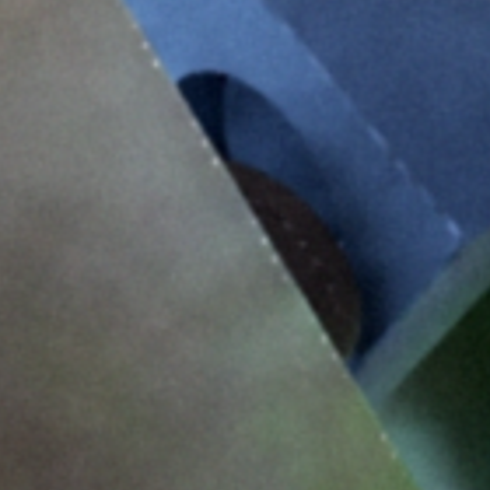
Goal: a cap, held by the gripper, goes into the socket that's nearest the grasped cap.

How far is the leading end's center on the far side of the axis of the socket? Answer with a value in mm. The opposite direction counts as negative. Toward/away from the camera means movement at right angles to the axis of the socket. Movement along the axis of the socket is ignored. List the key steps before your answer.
Leading end at (244, 272), socket at (244, 197)
Gap along the axis ≈ 6.3 mm
Pushed straight in, it lands at (280, 251)
Its miss has a component of 5.5 px closer to the camera
Scale that way ≈ 4.42 px/mm
Offset = 5.5 / 4.42 = 1.2 mm
So: -1.2

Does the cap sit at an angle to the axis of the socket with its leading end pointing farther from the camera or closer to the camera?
farther
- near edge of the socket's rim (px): (314, 155)
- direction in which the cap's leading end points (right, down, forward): [0.50, -0.50, 0.71]
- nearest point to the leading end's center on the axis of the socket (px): (207, 217)
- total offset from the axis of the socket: 8.3 mm
